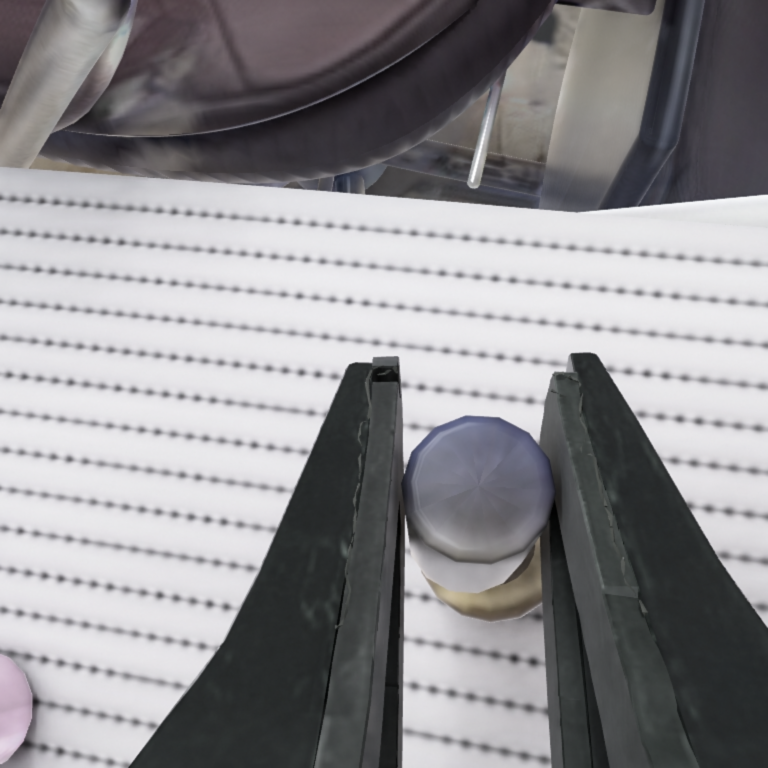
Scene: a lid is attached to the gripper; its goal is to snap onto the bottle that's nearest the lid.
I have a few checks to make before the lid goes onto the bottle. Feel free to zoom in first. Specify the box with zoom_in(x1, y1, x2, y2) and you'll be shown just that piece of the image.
zoom_in(340, 410, 600, 670)
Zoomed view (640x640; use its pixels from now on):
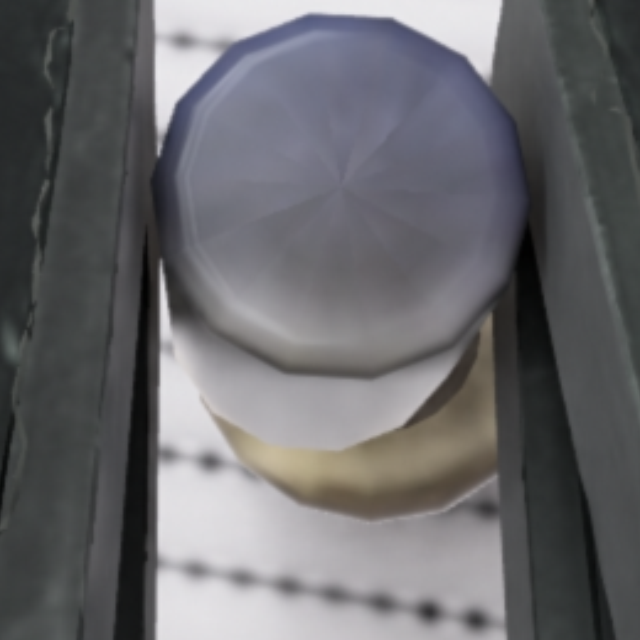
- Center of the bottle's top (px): (371,320)
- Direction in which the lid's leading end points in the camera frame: [0.07, 0.28, 0.96]
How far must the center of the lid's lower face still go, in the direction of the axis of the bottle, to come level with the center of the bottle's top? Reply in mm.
Hard to tell from nearly end-on: about 0 to 13 mm. A side view would settle it.
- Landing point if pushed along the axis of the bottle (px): (315,305)
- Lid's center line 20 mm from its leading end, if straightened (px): (288,290)
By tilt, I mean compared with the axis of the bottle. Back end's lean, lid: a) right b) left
a
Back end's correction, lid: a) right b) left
b
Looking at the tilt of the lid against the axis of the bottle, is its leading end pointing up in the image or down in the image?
Down
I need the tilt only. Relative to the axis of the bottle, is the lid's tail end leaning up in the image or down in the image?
Up
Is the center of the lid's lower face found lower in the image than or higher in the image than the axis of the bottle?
Higher
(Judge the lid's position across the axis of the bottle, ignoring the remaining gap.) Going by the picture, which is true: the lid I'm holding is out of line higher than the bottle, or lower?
higher
